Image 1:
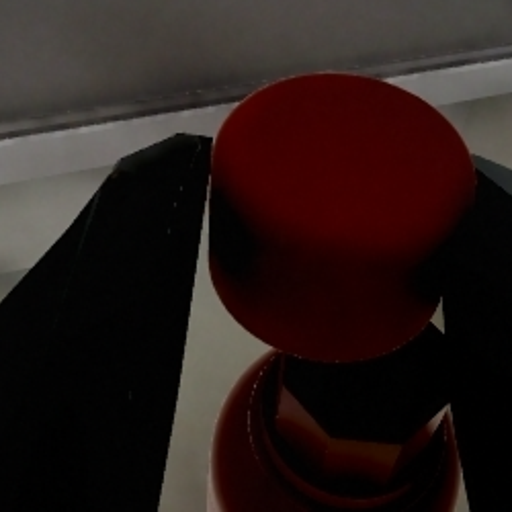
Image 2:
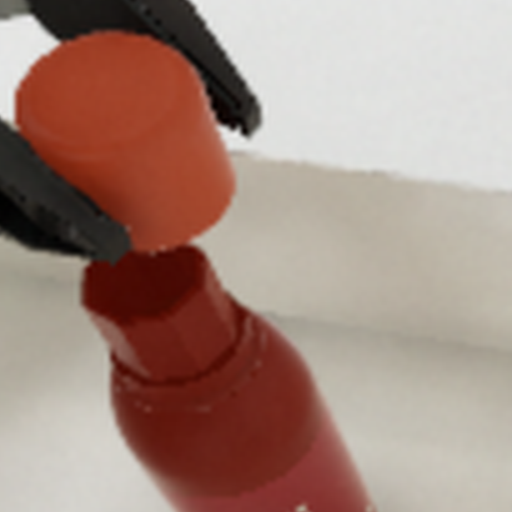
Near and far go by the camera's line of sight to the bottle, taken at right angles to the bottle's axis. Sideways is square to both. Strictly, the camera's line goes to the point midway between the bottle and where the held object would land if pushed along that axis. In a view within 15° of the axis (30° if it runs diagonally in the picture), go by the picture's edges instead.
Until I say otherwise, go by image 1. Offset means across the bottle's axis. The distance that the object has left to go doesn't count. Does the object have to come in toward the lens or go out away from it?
in

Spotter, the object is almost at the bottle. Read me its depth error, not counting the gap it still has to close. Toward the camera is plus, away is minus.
-3 mm

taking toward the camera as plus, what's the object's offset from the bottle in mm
-3 mm

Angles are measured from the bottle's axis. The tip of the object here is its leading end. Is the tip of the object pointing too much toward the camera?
Yes

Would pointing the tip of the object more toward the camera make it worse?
Yes

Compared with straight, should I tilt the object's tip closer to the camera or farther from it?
Farther from the camera.

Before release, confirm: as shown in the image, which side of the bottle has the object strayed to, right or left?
Left

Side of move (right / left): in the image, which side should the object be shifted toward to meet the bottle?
Right
